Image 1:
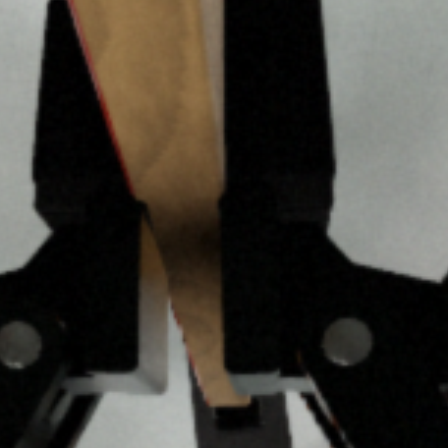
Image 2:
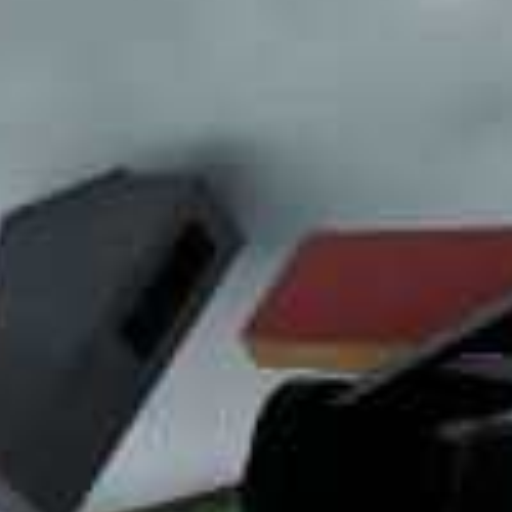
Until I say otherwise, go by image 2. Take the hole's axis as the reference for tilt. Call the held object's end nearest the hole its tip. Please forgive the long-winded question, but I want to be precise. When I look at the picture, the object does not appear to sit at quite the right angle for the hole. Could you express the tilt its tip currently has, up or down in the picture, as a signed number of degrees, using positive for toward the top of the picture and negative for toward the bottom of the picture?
-3°
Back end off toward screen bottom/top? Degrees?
Toward screen top, 3°
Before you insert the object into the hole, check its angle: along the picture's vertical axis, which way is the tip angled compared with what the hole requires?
Down
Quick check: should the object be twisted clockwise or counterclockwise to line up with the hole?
counterclockwise
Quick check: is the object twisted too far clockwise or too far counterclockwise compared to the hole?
clockwise
